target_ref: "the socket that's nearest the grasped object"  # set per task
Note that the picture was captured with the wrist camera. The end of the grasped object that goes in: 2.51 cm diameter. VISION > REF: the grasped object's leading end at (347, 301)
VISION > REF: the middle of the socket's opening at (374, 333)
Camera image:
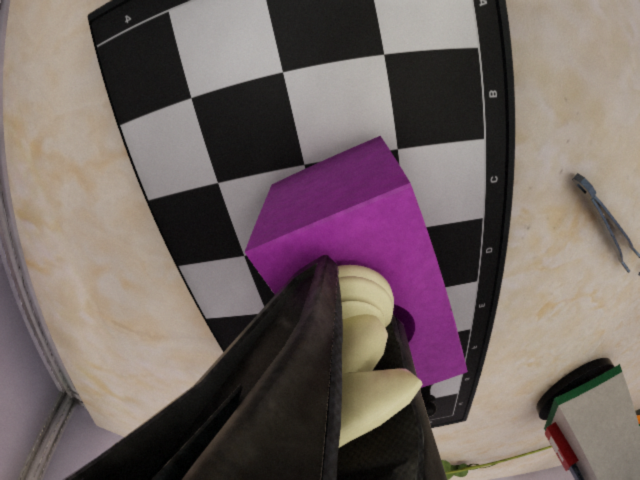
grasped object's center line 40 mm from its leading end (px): (359, 434)
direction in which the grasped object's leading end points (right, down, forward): [0.00, -0.49, 0.87]
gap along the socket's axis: 0.0026 m
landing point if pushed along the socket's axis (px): (346, 295)
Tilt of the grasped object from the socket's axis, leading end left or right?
left
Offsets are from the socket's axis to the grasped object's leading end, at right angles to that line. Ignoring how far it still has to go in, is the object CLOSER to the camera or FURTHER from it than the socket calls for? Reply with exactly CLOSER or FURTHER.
CLOSER
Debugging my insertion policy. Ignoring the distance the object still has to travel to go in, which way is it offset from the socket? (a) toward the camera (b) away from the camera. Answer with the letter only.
a
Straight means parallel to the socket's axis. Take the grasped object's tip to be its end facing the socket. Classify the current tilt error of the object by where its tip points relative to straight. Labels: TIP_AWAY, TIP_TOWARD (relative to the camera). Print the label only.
TIP_AWAY
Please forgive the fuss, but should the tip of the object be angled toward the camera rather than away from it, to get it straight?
Yes
